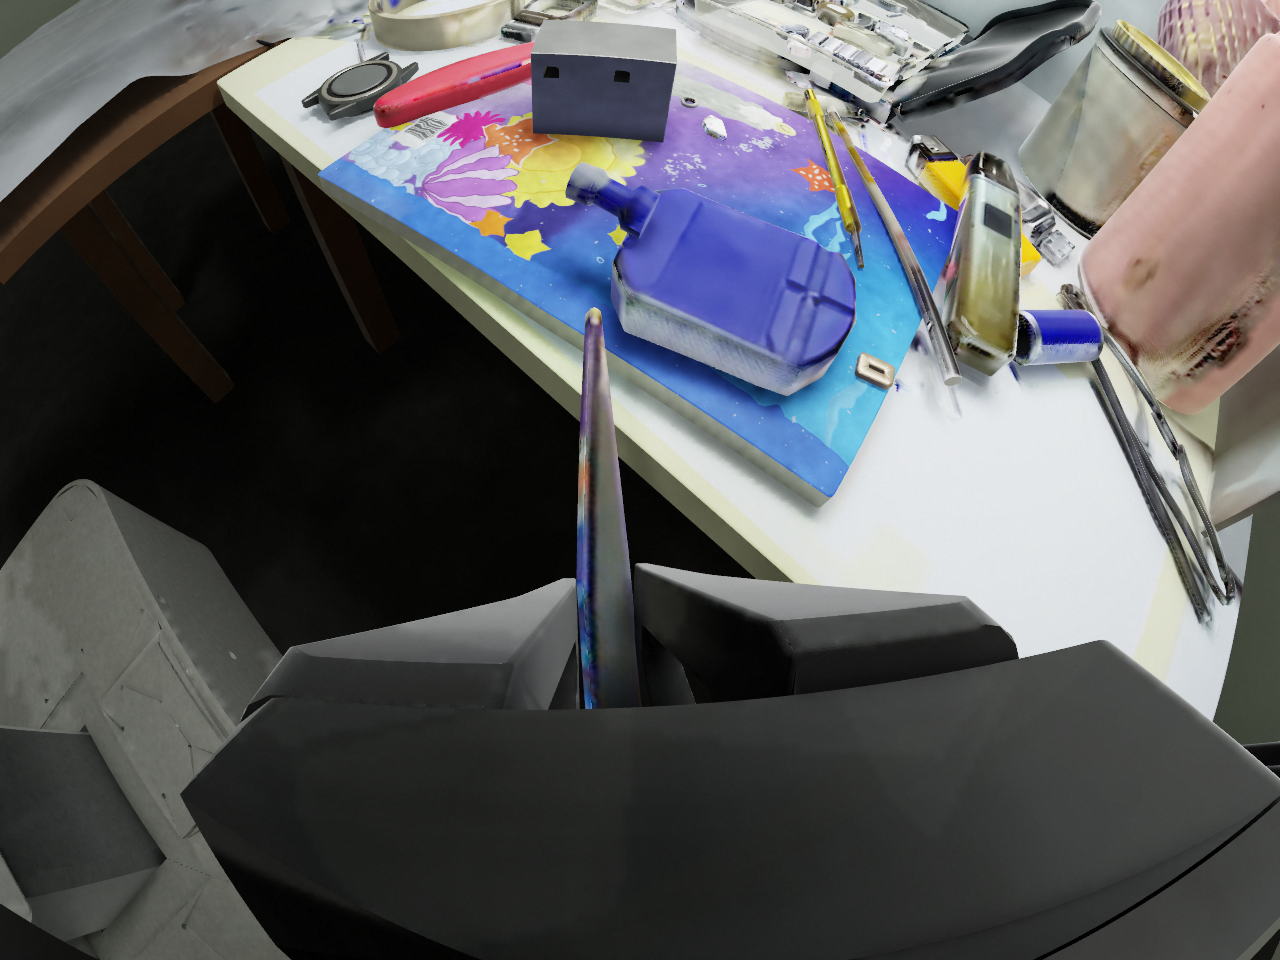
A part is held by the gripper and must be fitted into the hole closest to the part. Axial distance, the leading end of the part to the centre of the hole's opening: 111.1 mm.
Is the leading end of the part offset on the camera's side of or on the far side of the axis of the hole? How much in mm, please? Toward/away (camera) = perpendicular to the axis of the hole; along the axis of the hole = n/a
Camera's side, 6.8 mm
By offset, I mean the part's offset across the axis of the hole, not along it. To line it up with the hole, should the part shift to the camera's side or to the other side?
the other side
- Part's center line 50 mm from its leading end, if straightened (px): (574, 540)
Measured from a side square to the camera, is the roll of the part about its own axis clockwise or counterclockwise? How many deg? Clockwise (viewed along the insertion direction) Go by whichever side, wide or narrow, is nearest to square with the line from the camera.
Clockwise, 21.7 deg
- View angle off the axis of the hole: 29.5 deg
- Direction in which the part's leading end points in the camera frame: [-0.06, -0.99, 0.13]
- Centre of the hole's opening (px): (621, 76)
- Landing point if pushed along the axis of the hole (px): (622, 59)
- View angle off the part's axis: 65.8 deg
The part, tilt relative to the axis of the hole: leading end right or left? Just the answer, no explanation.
Left
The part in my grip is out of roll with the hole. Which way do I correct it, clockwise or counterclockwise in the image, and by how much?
Counterclockwise, by 18.9°.
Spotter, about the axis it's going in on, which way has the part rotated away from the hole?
Clockwise
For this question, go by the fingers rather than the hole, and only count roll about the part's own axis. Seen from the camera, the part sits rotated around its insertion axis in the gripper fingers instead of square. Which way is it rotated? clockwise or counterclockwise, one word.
clockwise
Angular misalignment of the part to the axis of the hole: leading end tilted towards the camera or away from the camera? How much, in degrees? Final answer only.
Towards, 13.5 deg
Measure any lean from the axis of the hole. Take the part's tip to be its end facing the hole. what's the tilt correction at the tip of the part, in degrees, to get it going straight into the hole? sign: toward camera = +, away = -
-13.5°
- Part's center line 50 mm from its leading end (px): (606, 549)
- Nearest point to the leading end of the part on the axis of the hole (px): (594, 328)
